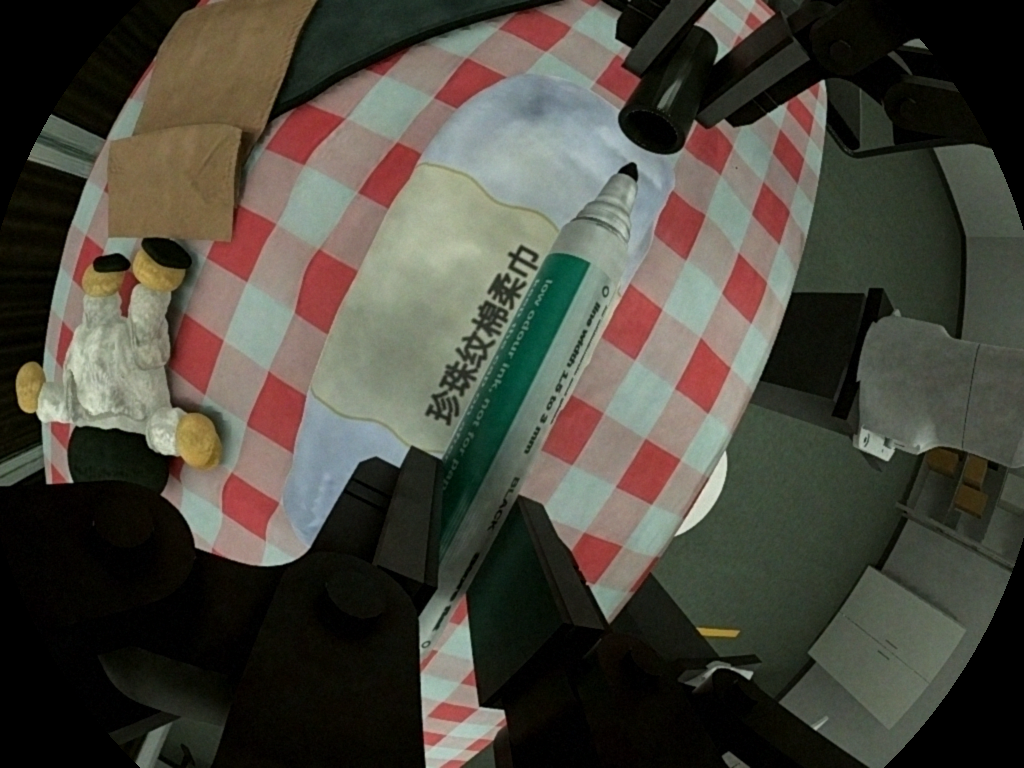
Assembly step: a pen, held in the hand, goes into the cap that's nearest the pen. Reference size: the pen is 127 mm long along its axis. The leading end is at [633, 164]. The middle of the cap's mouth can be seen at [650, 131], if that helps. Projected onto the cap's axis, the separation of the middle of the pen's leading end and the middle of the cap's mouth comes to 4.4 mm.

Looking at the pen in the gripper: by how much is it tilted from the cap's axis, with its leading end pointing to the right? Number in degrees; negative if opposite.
-1

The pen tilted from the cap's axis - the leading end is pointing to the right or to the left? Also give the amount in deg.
1° left

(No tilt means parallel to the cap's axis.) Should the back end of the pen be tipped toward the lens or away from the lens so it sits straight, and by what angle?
Away from the lens, 10°

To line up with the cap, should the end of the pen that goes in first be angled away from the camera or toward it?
toward

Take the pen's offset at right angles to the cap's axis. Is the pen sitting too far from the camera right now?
Yes

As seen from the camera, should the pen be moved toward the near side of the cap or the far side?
near
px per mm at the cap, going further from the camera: 2.6
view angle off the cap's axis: 50°
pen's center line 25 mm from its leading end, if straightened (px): [592, 244]
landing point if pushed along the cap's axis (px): [639, 152]
